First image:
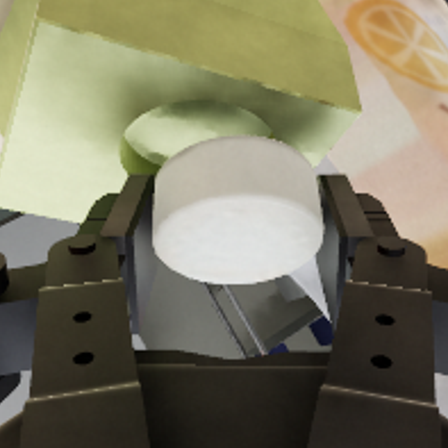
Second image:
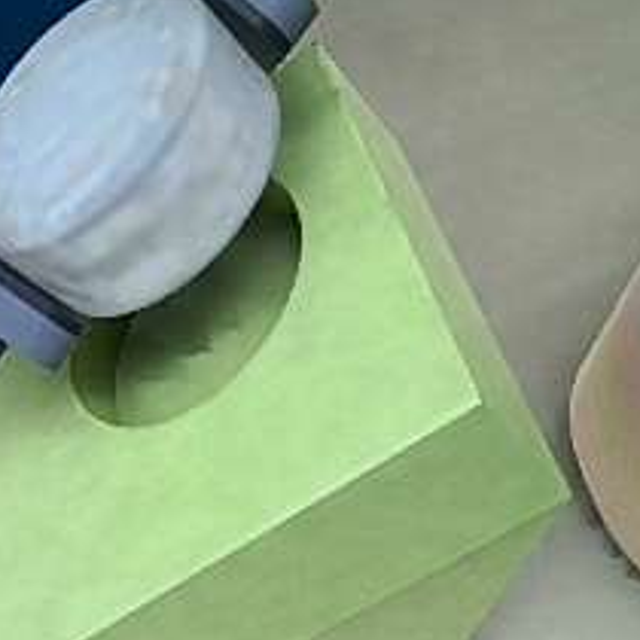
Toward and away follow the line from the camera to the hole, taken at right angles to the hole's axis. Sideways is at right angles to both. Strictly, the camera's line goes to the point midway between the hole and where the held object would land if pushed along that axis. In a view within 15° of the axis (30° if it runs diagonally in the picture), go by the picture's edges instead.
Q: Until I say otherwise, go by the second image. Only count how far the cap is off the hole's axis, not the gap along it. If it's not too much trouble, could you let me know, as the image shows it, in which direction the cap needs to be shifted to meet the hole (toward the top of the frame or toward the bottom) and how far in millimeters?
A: Toward the bottom of the frame, 9 mm
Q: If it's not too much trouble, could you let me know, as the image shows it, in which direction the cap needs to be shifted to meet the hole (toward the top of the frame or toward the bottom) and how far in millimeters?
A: Toward the bottom of the frame, 9 mm
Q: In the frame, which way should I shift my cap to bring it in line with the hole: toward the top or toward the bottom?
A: bottom
